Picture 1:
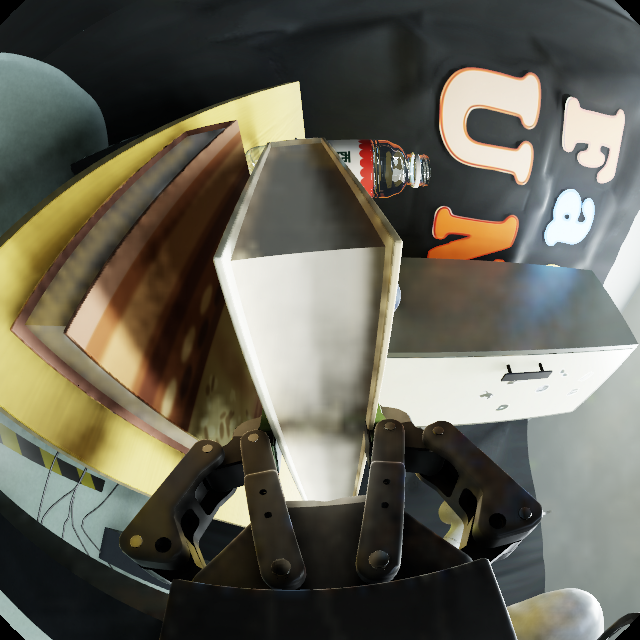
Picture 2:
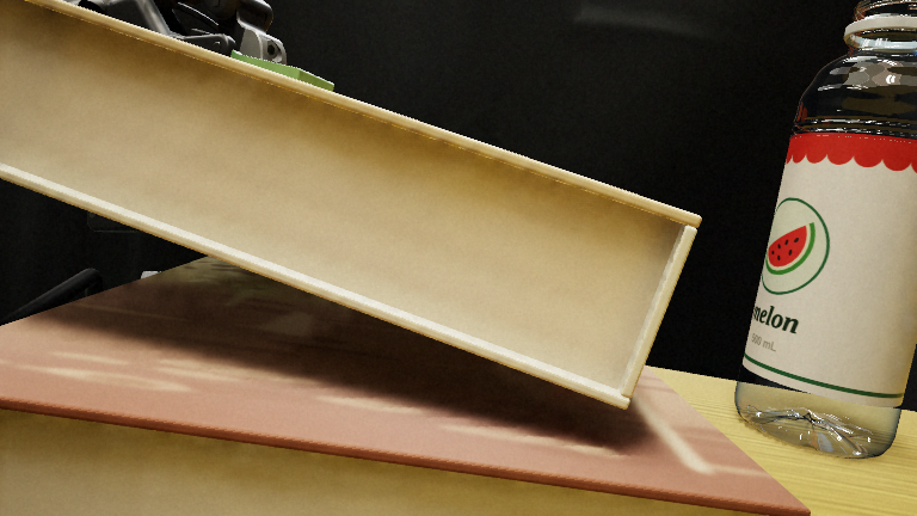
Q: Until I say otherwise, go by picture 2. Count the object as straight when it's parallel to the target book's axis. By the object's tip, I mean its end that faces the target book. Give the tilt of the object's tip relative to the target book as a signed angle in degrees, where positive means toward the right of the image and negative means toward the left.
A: -9°

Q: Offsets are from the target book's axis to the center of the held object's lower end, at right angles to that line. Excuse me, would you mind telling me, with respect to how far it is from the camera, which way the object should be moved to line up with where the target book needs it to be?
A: Nearer the camera

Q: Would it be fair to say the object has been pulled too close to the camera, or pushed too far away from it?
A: pushed

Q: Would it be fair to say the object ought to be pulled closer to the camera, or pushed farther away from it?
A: pulled

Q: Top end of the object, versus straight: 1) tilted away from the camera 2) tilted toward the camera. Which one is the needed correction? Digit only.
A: 1

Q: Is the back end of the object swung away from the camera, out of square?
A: No

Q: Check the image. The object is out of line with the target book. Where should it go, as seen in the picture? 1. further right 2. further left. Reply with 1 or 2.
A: 1
